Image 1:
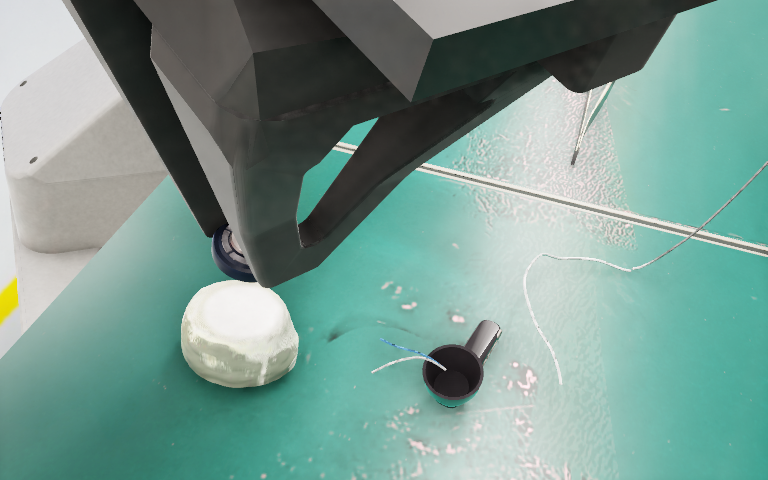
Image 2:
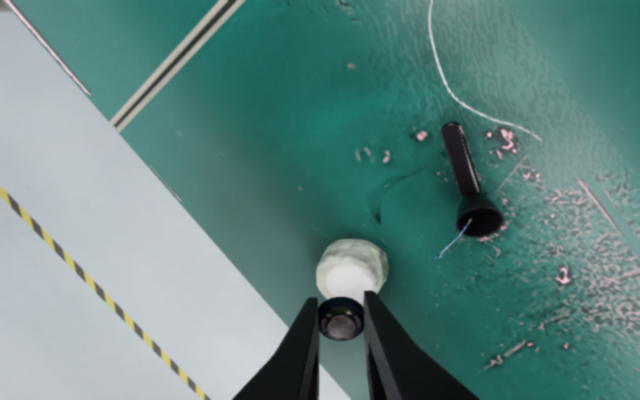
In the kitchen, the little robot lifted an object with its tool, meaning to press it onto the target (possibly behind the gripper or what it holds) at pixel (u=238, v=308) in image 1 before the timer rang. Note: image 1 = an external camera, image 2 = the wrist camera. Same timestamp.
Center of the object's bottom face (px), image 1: (249, 252)
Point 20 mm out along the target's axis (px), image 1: (238, 240)
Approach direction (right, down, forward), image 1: [-0.13, 0.78, 0.62]
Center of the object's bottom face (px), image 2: (340, 316)
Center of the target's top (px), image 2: (346, 286)
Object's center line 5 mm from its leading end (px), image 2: (341, 327)
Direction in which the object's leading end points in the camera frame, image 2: [0.02, -0.44, 0.90]
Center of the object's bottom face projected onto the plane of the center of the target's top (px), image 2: (350, 283)
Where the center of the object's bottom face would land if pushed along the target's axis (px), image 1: (247, 309)
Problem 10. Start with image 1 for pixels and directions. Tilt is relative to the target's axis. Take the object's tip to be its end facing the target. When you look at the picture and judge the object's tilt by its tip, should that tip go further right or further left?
The tip should go further right.
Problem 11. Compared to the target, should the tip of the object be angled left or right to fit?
Right.
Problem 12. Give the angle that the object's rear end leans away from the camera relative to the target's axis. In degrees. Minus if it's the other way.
-11
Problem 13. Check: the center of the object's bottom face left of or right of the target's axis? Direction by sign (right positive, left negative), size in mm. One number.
+2.2
